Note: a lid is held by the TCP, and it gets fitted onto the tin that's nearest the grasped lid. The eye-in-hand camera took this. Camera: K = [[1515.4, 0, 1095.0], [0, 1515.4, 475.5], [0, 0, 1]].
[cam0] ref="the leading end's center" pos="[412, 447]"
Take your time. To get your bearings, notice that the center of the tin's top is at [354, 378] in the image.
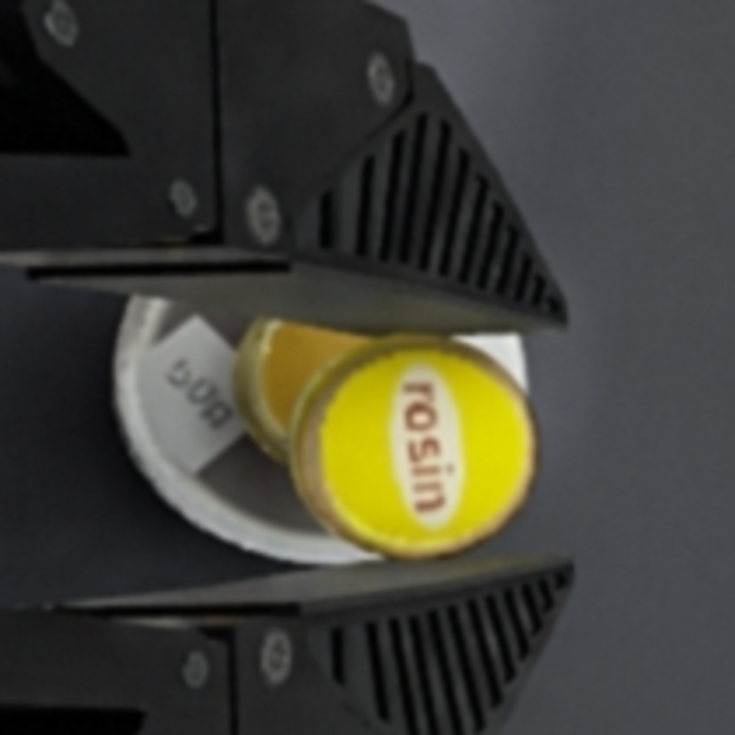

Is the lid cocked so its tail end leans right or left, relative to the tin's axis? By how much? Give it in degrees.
Right, 1.0°

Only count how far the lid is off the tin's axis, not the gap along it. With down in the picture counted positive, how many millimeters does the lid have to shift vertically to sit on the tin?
-10.9 mm

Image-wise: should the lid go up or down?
Up
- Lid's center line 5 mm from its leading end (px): [420, 447]
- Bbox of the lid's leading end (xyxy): [288, 336, 526, 558]
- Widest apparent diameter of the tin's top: 200 px
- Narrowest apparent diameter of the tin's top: 179 px
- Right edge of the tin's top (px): [451, 382]
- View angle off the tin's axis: 9.5°

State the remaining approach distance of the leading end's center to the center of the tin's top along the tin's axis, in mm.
Unclear when looking along the axis: about 9 to 35 mm. A look from the side would settle it.
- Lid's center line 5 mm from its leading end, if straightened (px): [420, 446]
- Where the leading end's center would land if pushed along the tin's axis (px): [376, 452]
